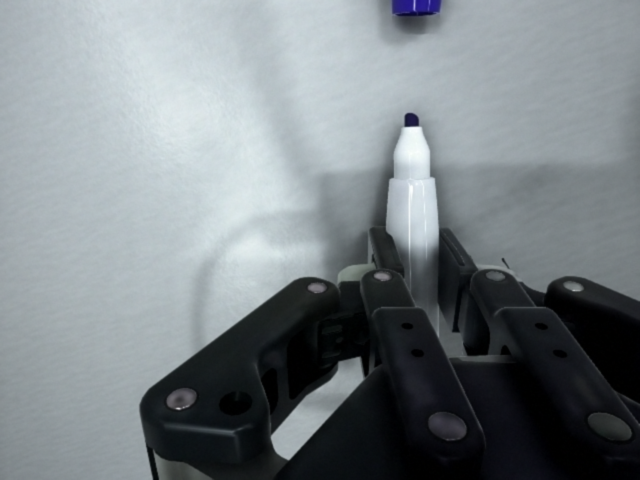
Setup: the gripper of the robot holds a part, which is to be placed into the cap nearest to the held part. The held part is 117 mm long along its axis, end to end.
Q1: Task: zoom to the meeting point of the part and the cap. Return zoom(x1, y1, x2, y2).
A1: zoom(270, 0, 560, 290)
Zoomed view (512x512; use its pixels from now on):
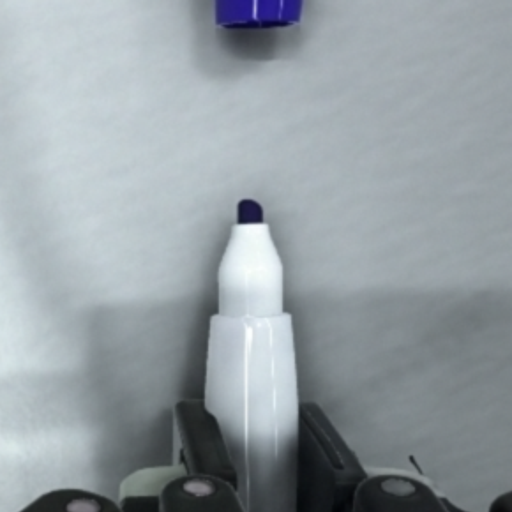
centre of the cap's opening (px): (257, 25)
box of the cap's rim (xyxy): [220, 21, 294, 28]
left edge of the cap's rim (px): (220, 26)
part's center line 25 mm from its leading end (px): (248, 332)
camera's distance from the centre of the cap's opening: 16.2 cm
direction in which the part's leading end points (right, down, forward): [-0.04, -0.98, -0.17]
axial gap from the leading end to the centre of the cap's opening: 29.5 mm

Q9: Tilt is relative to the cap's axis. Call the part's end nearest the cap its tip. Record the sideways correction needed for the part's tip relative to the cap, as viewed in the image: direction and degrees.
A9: Right, 3°

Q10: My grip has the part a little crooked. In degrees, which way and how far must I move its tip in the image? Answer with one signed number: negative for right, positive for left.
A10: -3°

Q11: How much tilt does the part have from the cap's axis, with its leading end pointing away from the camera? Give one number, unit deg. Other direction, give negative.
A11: +10

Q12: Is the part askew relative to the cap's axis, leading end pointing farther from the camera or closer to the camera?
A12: farther

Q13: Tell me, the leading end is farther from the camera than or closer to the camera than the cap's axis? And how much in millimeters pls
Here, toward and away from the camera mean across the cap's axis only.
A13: Can't tell exactly from this view: probably between 4.0 mm closer and 11.0 mm farther. I'd look again from closer, or from another side.
